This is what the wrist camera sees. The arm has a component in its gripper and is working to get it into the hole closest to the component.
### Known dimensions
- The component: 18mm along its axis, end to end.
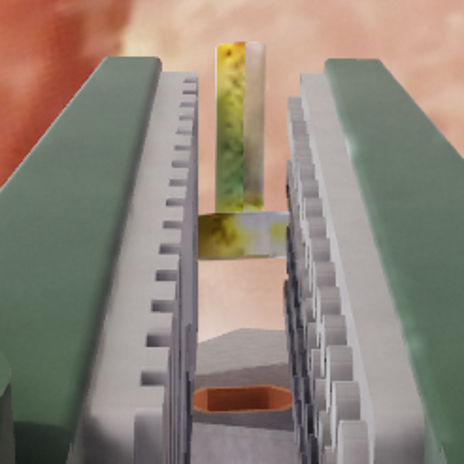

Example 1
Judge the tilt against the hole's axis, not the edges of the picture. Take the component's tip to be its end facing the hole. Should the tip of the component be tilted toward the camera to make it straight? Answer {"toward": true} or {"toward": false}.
{"toward": false}
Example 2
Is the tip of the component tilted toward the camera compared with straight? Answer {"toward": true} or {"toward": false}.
{"toward": true}
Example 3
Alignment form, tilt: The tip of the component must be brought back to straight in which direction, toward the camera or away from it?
The tip must be brought back 7° away from the camera.
